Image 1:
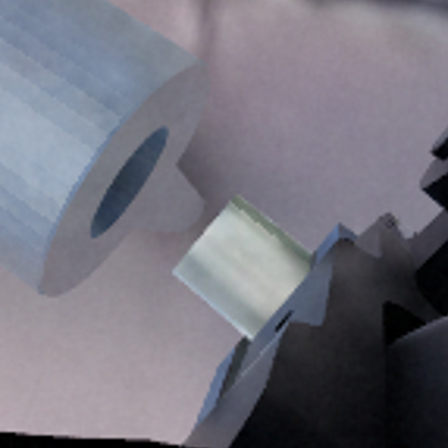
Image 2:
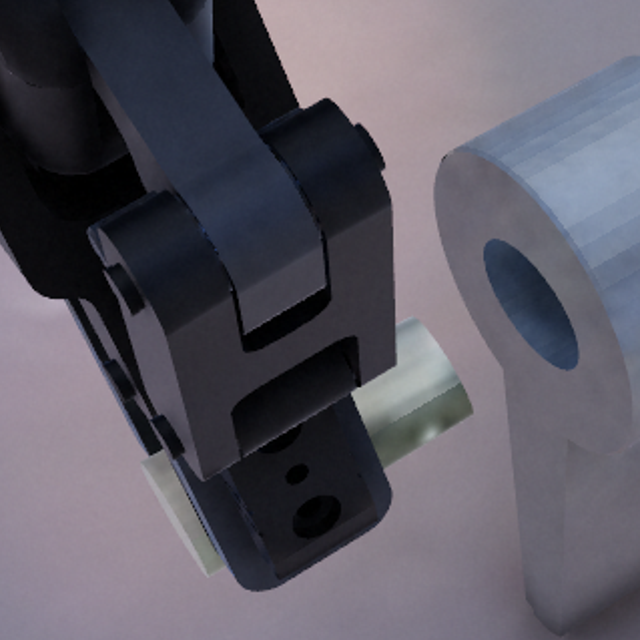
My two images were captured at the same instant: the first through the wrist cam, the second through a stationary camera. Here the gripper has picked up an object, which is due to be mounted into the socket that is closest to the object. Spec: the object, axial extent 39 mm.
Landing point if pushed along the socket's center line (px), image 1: (132, 183)
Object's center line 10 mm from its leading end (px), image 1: (253, 273)
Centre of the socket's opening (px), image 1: (129, 182)
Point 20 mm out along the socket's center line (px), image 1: (232, 254)

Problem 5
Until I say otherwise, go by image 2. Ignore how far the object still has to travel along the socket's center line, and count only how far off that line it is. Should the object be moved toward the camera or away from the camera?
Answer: toward the camera

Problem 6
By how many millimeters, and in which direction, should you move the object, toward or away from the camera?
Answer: 1 mm toward the camera
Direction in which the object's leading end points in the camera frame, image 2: [0.85, -0.49, 0.21]
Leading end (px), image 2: (441, 365)
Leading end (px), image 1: (204, 232)
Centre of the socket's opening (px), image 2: (530, 304)

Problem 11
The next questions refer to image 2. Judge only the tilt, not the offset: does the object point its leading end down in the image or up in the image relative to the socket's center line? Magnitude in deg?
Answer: 0°
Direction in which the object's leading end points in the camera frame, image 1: [-0.76, -0.64, -0.10]
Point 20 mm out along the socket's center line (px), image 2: (402, 377)
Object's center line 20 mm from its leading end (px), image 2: (305, 443)

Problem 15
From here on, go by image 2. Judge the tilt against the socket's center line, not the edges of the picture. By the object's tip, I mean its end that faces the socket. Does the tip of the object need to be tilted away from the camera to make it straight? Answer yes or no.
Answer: yes

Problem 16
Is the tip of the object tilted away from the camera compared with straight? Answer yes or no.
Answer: no

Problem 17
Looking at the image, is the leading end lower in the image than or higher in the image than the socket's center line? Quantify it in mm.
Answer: Lower, 1 mm
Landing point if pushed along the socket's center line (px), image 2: (531, 314)
